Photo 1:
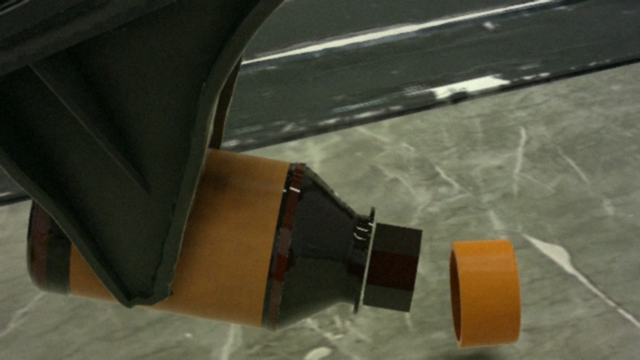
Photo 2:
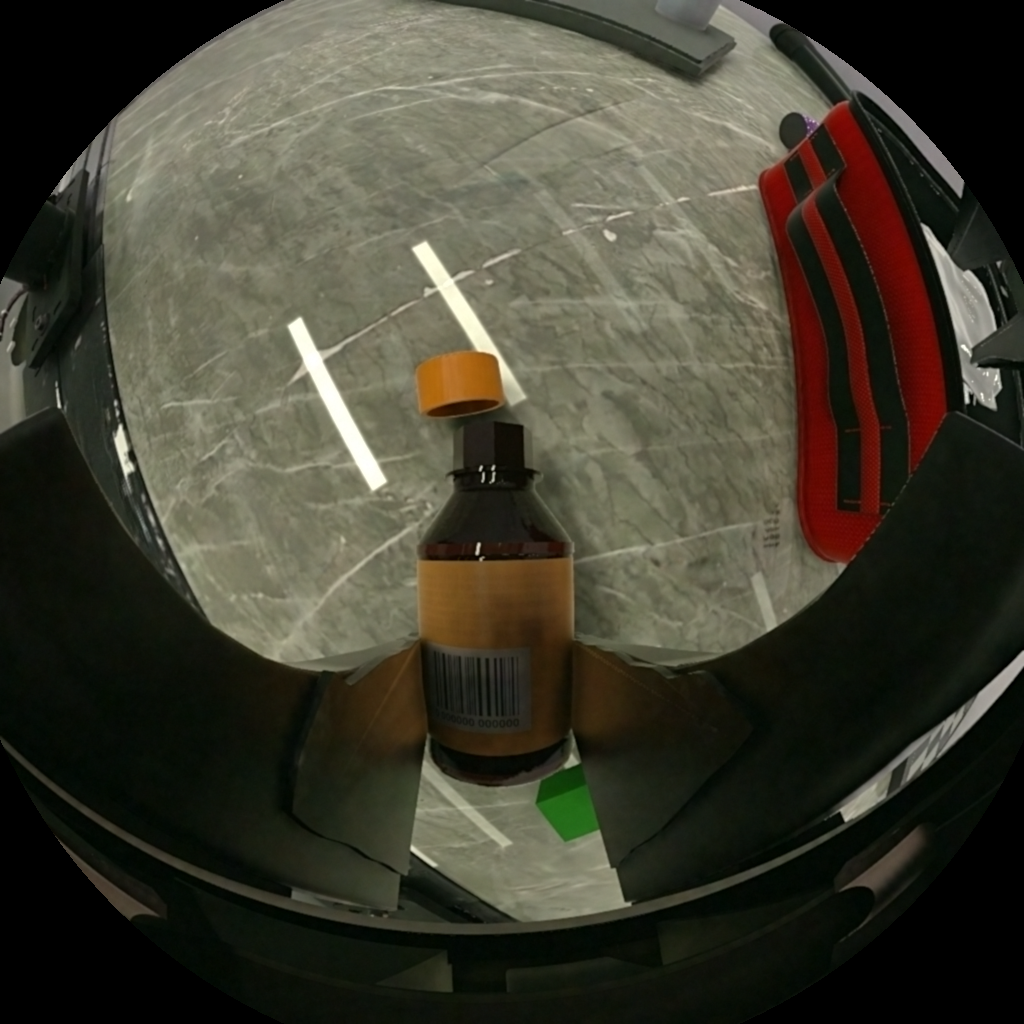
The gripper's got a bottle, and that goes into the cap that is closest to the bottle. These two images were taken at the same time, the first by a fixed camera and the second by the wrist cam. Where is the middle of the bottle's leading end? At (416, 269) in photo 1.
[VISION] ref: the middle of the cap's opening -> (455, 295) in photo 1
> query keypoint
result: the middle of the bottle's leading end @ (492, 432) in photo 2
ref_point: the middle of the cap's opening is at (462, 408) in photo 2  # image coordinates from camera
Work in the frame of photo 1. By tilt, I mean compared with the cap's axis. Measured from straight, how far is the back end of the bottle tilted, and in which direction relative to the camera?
2°, away from the camera
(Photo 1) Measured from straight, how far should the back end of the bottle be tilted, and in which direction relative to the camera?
2°, toward the camera
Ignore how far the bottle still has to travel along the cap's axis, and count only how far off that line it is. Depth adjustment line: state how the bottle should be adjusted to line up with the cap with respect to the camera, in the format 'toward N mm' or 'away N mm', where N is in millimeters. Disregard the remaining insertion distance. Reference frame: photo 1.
away 13.3 mm
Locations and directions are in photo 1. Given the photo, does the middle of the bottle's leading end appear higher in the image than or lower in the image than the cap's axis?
Higher
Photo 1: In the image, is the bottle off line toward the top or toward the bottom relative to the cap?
Toward the top
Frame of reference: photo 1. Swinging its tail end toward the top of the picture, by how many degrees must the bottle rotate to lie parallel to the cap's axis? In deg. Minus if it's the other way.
-14
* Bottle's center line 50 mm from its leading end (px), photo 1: (224, 235)
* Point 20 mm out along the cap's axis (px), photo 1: (379, 300)
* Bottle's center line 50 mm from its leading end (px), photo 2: (495, 607)
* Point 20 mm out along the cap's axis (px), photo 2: (472, 468)
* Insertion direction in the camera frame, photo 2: [-0.15, -0.98, -0.10]
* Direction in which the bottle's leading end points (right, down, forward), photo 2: [-0.02, -0.99, 0.10]
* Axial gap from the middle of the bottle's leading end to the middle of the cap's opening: 10.9 mm
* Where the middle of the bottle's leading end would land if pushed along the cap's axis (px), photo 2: (487, 396)
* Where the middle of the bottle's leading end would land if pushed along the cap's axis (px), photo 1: (458, 266)
